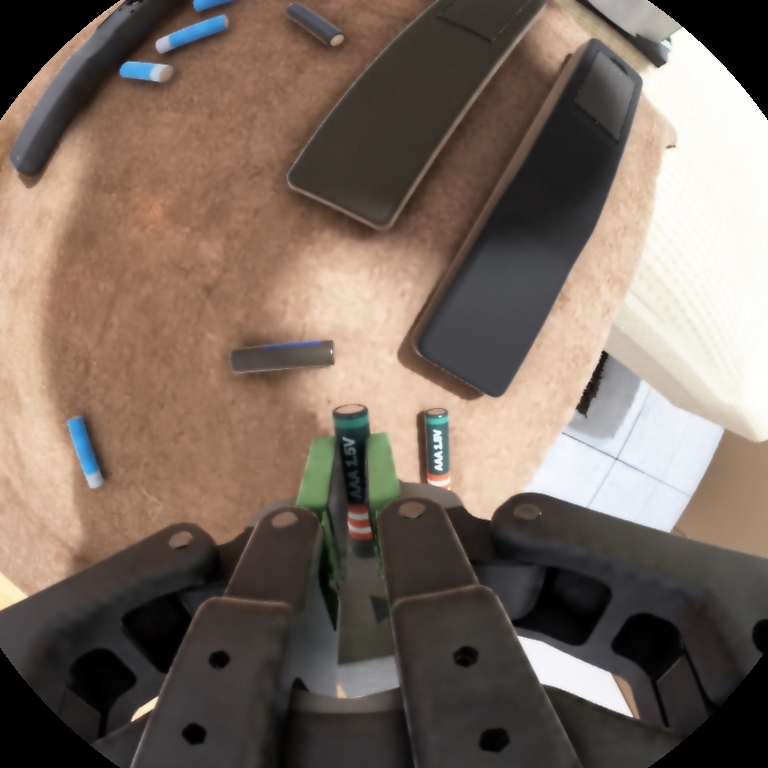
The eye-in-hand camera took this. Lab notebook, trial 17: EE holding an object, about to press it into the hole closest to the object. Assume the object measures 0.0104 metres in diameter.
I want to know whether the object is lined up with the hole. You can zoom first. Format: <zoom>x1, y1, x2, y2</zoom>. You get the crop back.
<zoom>250, 440, 420, 610</zoom>
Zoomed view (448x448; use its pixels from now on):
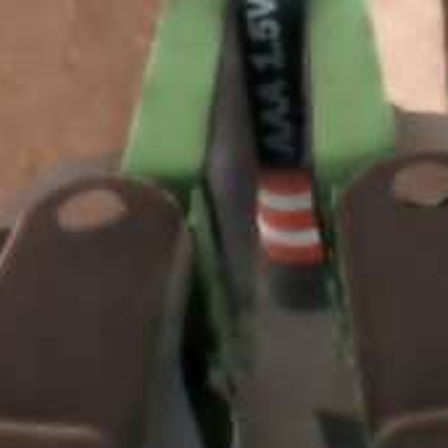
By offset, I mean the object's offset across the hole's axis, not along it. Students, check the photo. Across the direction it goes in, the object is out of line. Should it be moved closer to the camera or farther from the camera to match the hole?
Closer
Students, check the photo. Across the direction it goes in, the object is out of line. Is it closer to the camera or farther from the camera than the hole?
Farther
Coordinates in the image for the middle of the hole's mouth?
(310, 278)
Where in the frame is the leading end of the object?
(304, 244)
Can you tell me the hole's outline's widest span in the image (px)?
99
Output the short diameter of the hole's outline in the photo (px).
64
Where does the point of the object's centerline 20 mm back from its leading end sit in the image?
(286, 114)
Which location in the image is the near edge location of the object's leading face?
(308, 269)
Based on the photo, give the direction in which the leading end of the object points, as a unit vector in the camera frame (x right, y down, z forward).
[0.08, 0.97, 0.23]
